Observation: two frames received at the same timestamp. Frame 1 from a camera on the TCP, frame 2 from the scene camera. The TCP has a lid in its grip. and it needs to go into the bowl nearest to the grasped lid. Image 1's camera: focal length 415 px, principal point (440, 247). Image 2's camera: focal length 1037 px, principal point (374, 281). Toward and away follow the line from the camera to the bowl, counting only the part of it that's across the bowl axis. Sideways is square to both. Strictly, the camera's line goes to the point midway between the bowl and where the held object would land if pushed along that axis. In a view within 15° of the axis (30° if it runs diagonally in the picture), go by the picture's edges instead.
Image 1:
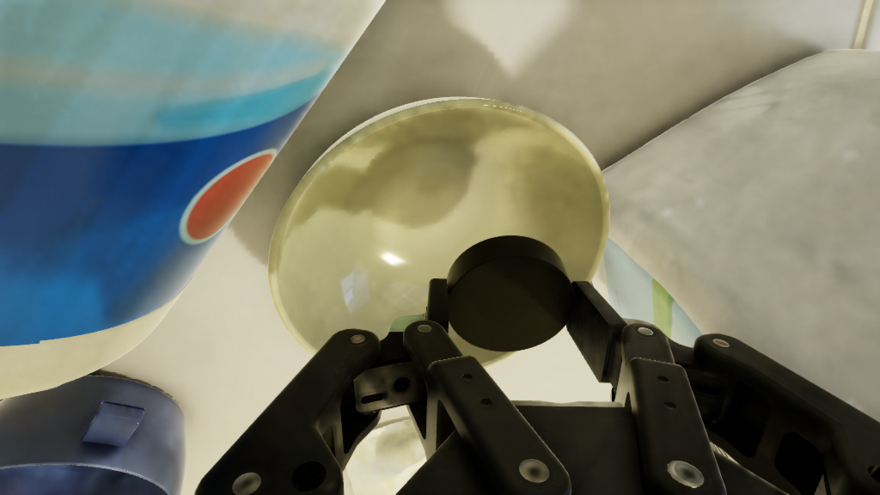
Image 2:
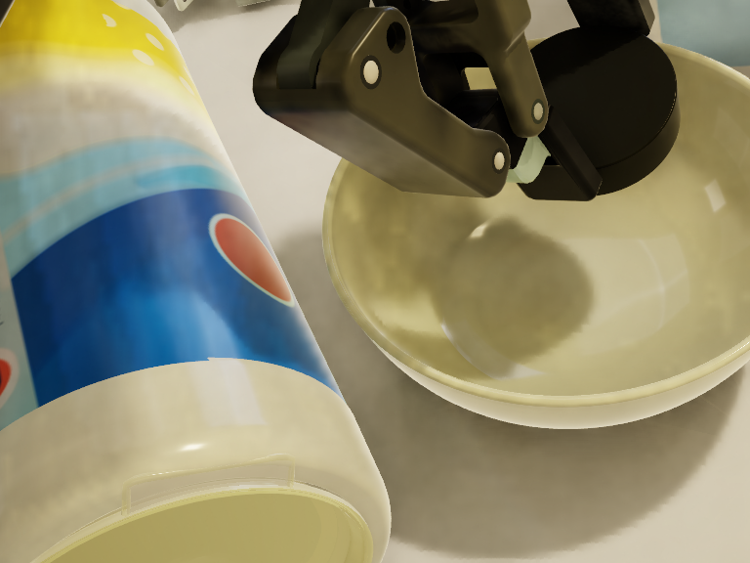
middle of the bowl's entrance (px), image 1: (451, 274)
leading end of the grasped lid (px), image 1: (505, 285)
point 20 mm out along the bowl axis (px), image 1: (465, 307)
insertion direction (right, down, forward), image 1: [-0.23, -0.58, 0.78]
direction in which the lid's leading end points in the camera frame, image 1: [0.00, -0.57, 0.82]
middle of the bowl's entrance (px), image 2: (561, 193)
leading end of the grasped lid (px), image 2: (592, 123)
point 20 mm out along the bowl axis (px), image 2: (558, 143)
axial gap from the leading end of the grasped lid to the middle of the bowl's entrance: 9 mm
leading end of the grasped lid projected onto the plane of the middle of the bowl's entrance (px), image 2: (593, 145)
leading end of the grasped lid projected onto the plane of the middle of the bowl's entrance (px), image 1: (498, 271)
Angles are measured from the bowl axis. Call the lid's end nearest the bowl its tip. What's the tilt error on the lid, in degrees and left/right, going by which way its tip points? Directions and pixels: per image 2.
7° right
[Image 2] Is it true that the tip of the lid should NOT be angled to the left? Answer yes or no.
no
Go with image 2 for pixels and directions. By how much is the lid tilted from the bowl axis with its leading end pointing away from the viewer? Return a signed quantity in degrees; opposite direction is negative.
+12
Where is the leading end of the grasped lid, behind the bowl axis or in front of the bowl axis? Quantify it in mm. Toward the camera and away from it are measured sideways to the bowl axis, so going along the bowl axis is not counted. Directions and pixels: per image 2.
18 mm behind
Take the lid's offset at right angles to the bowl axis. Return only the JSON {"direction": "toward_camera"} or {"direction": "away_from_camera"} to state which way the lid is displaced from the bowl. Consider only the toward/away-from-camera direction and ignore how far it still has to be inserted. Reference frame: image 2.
{"direction": "away_from_camera"}
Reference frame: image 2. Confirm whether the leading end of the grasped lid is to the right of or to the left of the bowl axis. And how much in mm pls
10 mm right
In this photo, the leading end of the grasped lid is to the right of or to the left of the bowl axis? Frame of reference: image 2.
right
